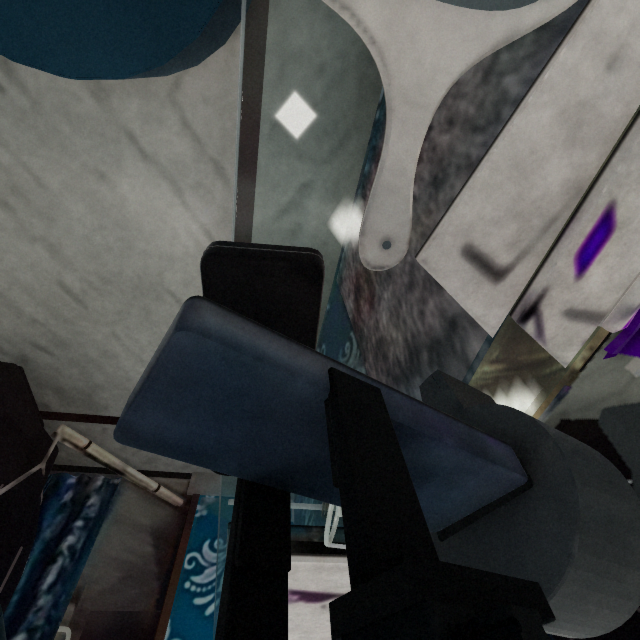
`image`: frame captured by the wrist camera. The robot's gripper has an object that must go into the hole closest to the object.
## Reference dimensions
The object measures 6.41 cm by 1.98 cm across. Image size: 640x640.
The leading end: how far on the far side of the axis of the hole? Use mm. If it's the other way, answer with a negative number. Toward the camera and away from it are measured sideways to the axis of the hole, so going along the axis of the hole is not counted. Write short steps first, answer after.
Leading end at x=472, y=491, hole at x=475, y=496
Gap along the axis ≈ 4.7 mm
Pushed straight in, it lands at x=478, y=493
Its miss has a component of 2.5 px to the near side
Scale that way ≈ 1.62 px/mm
Offset = 2.5 / 1.62 = 1.5 mm
Answer: -1.5
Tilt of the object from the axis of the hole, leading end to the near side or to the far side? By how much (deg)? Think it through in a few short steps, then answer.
Leading end at x=472, y=491
50 mm back along its center line: x=404, y=465
If it were straight, that would be at x=400, y=464
The difference has a component of 4.4 px to the near side
At about 1.39 px/mm, that's 4.4 / 1.39 = 3.2 mm
Its back end leans asin(3.2 / 50) = 4° that way, so its leading end points to the far side
Answer: Far side, 4°
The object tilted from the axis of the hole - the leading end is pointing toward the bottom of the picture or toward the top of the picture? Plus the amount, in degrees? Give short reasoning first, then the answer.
Leading end at x=472, y=491
50 mm back along its center line: x=404, y=465
If it were straight, that would be at x=400, y=464
The difference has a component of 0.0 px toward the top of the picture
At about 2.18 px/mm, that's 0.0 / 2.18 = 0.0 mm
Its back end leans asin(0.0 / 50) = 0° that way
Answer: 0°
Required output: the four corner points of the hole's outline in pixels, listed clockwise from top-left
x=428, y=505, x=514, y=447, x=535, y=485, x=439, y=543
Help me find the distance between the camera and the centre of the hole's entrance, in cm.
23.2 cm
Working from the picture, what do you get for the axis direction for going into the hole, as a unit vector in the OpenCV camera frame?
[0.84, 0.42, 0.34]
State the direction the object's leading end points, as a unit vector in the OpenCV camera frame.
[0.81, 0.43, 0.39]
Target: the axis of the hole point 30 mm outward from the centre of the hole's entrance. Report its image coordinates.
x=434, y=481
